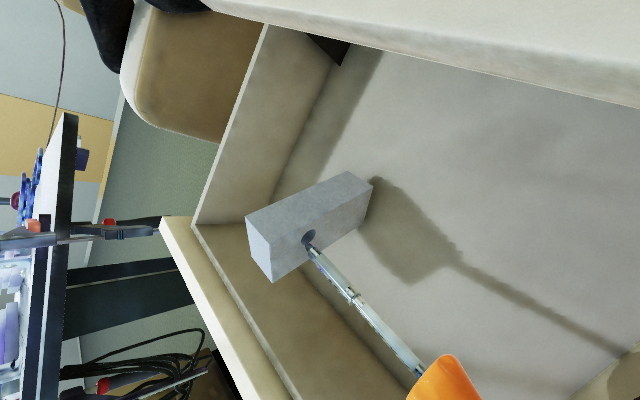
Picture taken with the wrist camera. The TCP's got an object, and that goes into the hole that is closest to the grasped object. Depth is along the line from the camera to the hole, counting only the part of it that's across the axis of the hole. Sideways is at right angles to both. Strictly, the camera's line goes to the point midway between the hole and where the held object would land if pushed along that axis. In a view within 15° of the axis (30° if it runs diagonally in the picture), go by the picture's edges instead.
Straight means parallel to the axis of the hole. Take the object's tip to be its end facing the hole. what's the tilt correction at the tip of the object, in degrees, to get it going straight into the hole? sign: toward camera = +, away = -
+12°

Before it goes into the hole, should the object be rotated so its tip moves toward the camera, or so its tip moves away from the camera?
It should be rotated so its tip moves toward the camera.

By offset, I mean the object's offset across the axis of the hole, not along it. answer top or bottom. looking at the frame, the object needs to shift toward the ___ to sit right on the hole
top

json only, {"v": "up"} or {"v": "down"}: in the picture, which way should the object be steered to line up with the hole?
{"v": "up"}

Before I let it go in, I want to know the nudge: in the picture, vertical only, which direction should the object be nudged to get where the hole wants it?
Up
